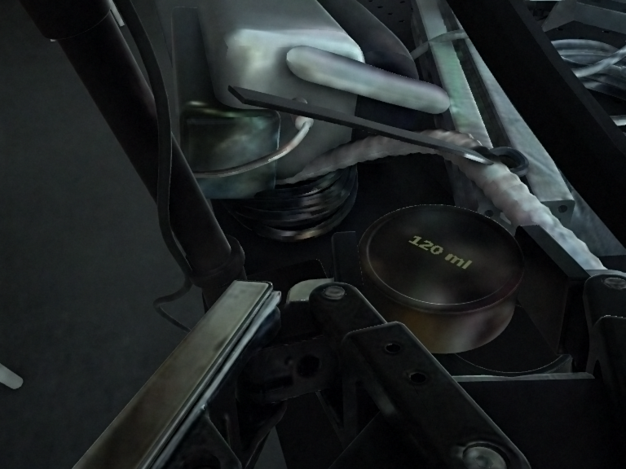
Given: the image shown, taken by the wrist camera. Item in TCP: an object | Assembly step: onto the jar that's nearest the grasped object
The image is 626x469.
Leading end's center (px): [434, 292]
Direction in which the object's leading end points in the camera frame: [0.03, 0.79, 0.61]
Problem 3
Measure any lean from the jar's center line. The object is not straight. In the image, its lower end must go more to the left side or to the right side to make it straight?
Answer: right
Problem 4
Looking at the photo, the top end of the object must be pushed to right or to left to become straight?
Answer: left
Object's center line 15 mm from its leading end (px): [439, 255]
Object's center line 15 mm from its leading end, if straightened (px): [435, 256]
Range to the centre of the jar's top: 17.5 cm
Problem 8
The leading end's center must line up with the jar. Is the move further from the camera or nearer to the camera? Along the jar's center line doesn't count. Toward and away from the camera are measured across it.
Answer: Nearer
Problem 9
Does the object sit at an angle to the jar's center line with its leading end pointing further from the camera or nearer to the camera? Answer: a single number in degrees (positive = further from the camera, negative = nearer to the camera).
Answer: -2
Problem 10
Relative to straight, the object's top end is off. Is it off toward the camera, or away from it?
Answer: away
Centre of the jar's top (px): [501, 312]
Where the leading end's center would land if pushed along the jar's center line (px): [433, 298]
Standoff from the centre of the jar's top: 3 mm
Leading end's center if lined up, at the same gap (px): [502, 306]
